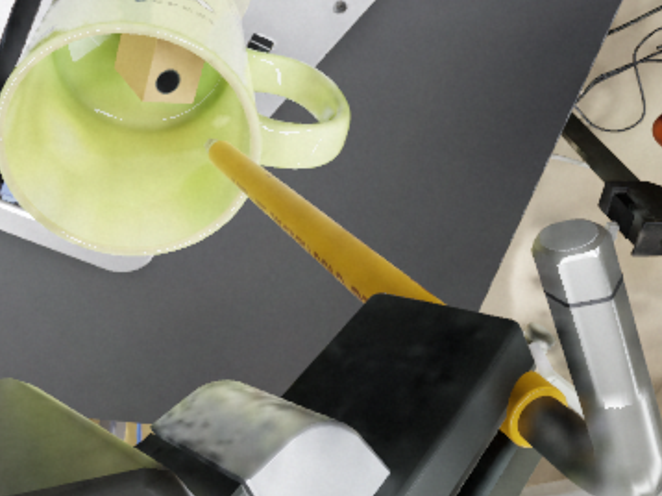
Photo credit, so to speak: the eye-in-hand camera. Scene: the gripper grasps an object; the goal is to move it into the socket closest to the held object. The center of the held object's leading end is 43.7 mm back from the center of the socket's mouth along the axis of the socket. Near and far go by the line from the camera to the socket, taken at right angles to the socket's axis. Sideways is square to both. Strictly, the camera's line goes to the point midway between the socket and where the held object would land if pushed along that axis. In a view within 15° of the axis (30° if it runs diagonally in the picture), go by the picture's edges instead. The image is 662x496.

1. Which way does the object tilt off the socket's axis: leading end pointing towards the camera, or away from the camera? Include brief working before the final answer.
Leading end at (210, 145)
50 mm back along its center line: (266, 190)
If it were straight, that would be at (301, 247)
The difference has a component of 53.0 px towards the camera
At about 2.75 px/mm, that's 53.0 / 2.75 = 19.3 mm
Its tail end leans asin(19.3 / 50) = 23° that way, so its leading end points away from the camera
So: Away
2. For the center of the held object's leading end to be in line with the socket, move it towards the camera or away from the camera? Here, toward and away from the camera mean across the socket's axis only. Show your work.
Leading end at (210, 145), socket at (167, 81)
Gap along the axis ≈ 43.7 mm
Pushed straight in, it lands at (154, 81)
Its miss has a component of 10.0 px towards the camera
Scale that way ≈ 2.41 px/mm
Offset = 10.0 / 2.41 = 4.1 mm
So: Away
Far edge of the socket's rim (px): (174, 89)
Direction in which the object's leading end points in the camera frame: [-0.23, -0.24, 0.94]
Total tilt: 23°
